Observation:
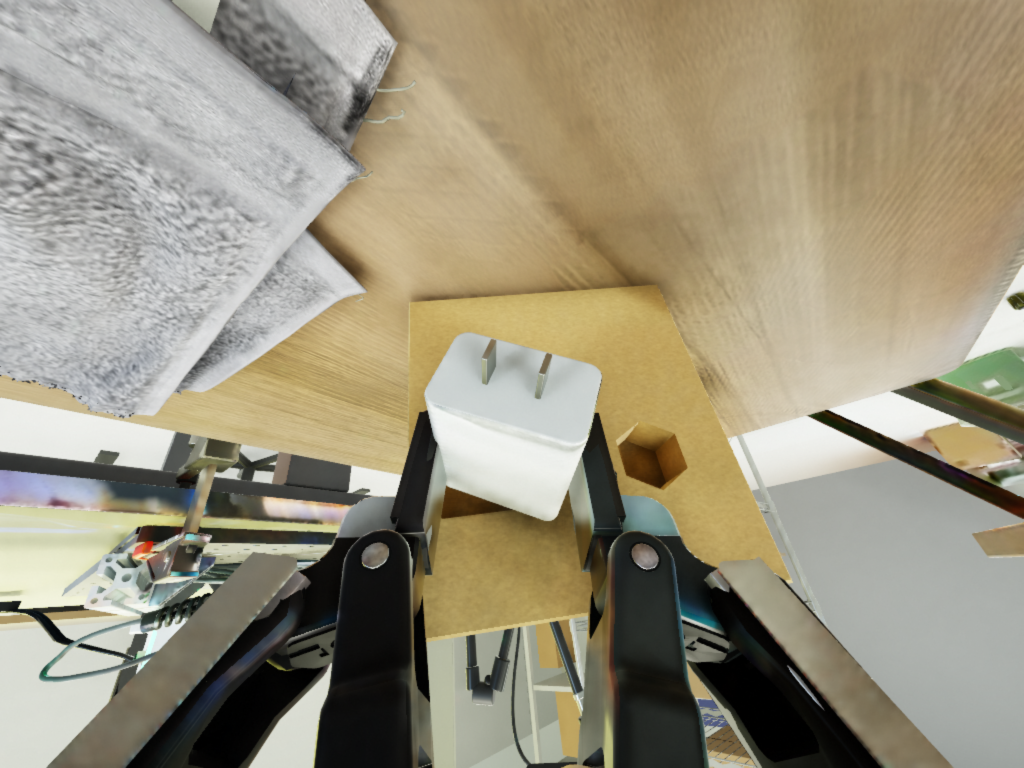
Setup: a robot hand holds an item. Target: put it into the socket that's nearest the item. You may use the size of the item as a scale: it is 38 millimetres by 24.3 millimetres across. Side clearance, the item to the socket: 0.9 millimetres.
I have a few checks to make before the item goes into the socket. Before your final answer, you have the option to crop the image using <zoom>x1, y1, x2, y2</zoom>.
<zoom>360, 320, 680, 640</zoom>
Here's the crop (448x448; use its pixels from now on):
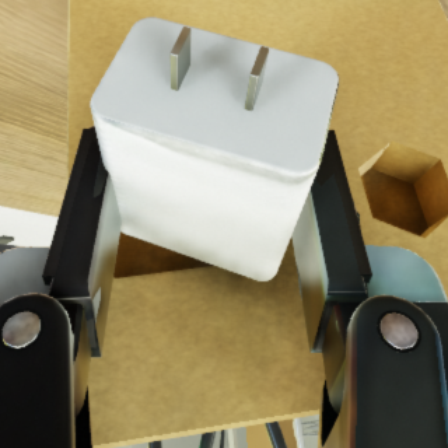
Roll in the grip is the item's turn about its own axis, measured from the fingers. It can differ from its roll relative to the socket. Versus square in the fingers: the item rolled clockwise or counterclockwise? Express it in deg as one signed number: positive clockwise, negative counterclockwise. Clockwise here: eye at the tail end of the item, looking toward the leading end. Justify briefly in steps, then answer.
Across its leading end, its midline runs from [133, 186] to [285, 236]
Square in the fingers, that would run from [127, 209] to [287, 212]
So it's rolled about 18° clockwise
Final answer: 18
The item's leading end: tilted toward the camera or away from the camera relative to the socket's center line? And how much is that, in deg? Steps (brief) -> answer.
If it were straight, the item would be seen about 17° from end-on
It's seen about 24° from end-on
Its tail end leans 24 - 17 = 7° away from the camera, so its leading end points toward the camera
Final answer: toward, 7°
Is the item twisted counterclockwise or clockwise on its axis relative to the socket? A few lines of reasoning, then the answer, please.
Across its leading end, its midline runs from [133, 186] to [285, 236]
Matched to the socket, that would run from [126, 220] to [285, 201]
So it's rolled about 27° clockwise
Final answer: clockwise
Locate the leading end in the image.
[207, 210]
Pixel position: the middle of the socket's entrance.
[182, 214]
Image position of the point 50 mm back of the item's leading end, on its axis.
[215, 78]
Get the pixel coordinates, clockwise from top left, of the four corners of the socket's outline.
[99, 173], [253, 156], [272, 258], [101, 280]
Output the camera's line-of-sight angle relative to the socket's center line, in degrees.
17°
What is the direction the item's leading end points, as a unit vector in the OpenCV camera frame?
[-0.03, 0.61, 0.79]
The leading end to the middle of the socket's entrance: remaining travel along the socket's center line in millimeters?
4.6 mm
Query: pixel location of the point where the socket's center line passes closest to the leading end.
[182, 208]
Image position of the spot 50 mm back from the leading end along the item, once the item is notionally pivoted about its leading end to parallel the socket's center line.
[217, 110]
